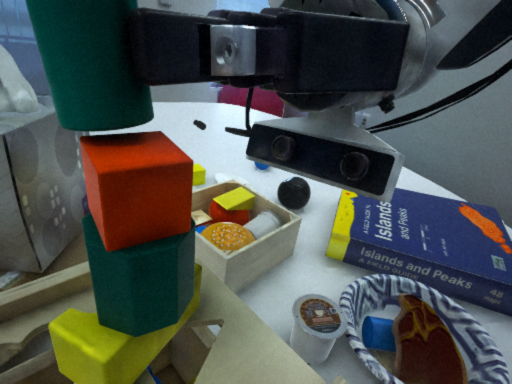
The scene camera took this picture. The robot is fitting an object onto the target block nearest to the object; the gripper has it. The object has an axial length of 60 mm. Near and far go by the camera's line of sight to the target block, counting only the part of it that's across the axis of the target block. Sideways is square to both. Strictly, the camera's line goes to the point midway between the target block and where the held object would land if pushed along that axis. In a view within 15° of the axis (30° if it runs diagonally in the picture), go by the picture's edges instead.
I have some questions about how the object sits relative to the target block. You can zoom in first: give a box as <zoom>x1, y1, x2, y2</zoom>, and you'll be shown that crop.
<zoom>0, 0, 240, 240</zoom>
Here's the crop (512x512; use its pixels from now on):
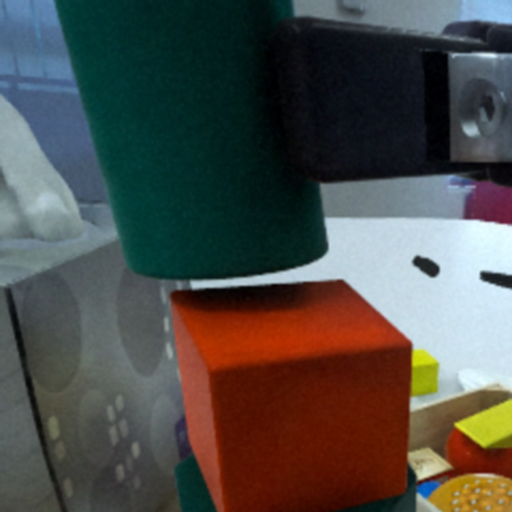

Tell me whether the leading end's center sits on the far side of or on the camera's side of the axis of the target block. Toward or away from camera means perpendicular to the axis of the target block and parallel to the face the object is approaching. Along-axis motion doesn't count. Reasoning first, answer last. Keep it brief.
Leading end at (233, 259), target block at (288, 313)
Gap along the axis ≈ 3.5 mm
Pushed straight on, it lands at (235, 280)
Its miss has a component of 32.8 px away from the camera
Scale that way ≈ 2.15 px/mm
Offset = 32.8 / 2.15 = 15.3 mm
Answer: far side

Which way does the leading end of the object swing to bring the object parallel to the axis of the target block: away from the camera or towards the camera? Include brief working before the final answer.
If it were straight, the object would be seen about 73° from end-on
It's seen about 79° from end-on
Its top leans 79 - 73 = 6° away from the camera, so its leading end points towards the camera
Answer: away
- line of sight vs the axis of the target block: 69°
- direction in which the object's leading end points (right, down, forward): [0.01, 0.90, 0.43]
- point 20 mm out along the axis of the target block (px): (282, 179)
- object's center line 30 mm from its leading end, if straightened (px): (217, 57)
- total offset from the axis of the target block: 17.1 mm
